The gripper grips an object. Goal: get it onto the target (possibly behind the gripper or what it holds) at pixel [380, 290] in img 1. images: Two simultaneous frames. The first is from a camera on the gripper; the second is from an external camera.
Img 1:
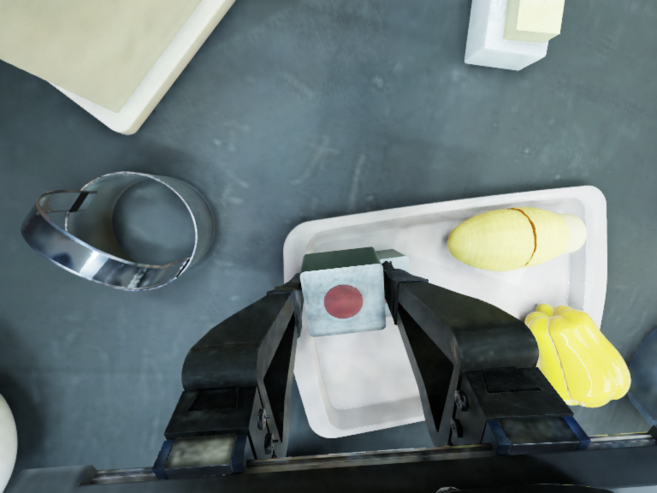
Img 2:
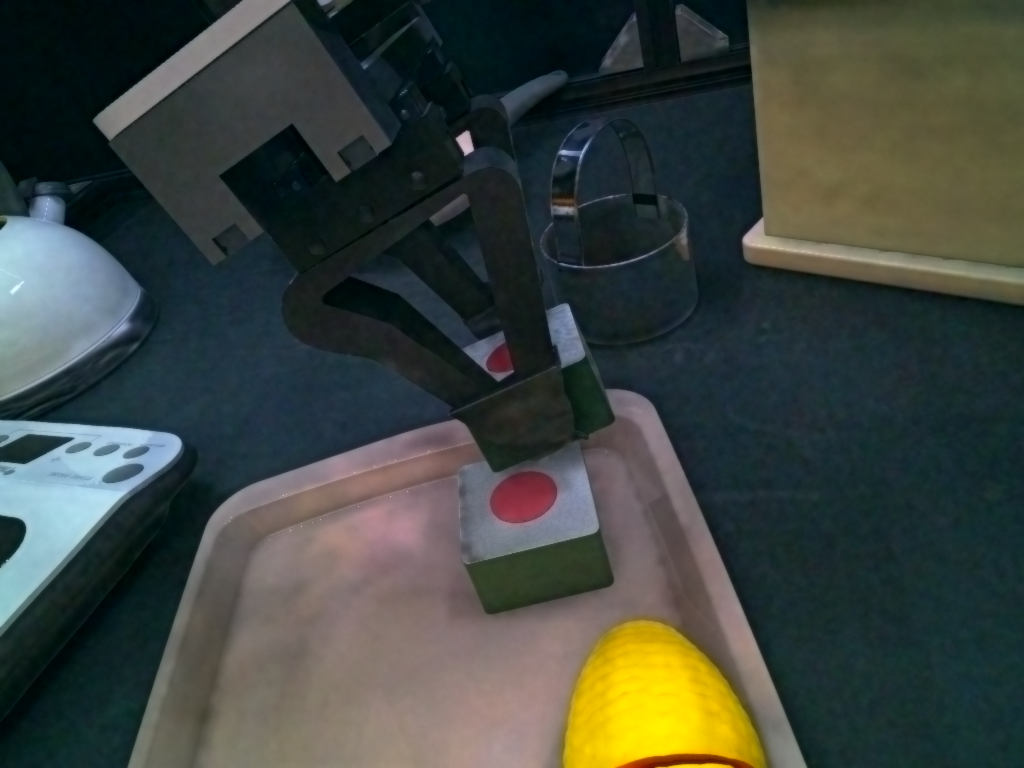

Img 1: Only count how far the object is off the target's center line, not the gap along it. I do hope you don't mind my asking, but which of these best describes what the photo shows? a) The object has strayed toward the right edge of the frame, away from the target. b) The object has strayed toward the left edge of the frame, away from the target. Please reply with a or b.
b

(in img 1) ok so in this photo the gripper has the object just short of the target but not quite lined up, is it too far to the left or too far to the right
too far to the left

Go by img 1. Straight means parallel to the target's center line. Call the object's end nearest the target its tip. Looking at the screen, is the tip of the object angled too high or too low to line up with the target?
Too high

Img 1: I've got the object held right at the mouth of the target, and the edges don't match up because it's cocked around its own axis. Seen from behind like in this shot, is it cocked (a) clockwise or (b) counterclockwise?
b

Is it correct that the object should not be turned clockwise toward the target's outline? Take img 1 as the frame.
No

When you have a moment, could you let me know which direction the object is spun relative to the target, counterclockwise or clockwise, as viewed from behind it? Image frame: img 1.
Counterclockwise

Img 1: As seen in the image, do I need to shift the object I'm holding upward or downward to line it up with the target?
downward

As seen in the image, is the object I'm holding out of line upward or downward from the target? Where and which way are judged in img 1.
upward

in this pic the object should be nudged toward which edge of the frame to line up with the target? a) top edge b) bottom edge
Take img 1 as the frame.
b

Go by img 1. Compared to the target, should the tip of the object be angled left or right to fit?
Left.

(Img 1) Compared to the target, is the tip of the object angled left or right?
Right.

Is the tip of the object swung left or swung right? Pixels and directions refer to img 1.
It's swung right.
